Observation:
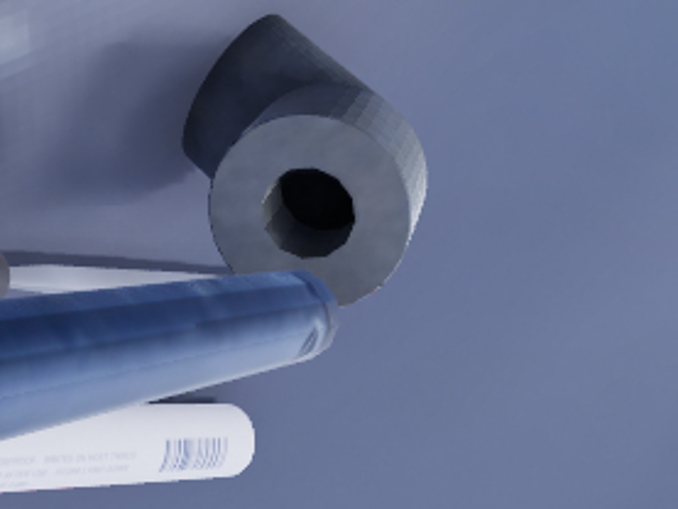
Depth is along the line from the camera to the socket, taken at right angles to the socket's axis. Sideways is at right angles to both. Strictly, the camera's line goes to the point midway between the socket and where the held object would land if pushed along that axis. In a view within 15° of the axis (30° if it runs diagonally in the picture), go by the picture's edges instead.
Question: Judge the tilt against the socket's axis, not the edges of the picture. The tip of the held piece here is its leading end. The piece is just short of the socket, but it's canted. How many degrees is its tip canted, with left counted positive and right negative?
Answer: -15°

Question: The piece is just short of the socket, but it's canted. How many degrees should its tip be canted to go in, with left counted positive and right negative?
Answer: +15°

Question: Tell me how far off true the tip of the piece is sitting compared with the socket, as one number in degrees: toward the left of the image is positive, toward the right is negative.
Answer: -15°

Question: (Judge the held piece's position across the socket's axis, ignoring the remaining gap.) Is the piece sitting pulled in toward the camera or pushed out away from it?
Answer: Pushed out away from the camera, 8.5 mm.

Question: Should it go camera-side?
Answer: Yes.

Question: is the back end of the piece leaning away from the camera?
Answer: no

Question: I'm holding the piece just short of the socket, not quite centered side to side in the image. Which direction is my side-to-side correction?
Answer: Leftward.

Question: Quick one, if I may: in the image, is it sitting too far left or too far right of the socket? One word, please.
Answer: right
